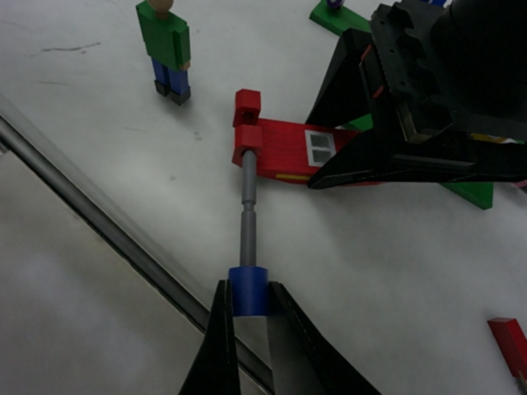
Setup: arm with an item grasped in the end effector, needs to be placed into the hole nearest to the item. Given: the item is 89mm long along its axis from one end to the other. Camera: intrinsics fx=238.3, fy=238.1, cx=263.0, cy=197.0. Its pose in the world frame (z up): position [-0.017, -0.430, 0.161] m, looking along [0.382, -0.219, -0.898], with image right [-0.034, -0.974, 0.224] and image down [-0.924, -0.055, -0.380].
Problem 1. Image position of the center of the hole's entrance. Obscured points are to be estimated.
[247, 116]
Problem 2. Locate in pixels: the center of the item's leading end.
[249, 152]
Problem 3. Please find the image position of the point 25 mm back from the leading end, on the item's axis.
[249, 188]
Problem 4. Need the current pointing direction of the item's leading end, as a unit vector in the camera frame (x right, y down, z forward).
[-0.02, -0.88, 0.47]
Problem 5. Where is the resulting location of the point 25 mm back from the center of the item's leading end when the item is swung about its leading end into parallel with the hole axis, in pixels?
[249, 190]
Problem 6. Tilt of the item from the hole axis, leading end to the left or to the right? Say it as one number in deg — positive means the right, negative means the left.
1
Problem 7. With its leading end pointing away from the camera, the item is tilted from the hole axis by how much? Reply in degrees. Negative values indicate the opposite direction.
7
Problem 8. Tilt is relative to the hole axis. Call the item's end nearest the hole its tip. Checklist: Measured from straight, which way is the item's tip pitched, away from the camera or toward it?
The tip is pitched 7° away from the camera.
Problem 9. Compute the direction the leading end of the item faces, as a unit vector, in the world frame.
[1.00, -0.04, -0.09]
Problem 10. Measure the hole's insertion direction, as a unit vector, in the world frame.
[1.00, 0.00, 0.02]
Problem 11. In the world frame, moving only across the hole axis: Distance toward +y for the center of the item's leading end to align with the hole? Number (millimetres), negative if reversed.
0.2
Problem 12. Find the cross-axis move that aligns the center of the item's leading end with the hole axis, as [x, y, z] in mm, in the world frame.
[0.1, 0.2, -3.6]
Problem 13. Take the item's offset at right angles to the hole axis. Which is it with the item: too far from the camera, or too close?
Too close to the camera, 3.5 mm.
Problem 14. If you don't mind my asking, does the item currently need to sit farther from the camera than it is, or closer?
farther
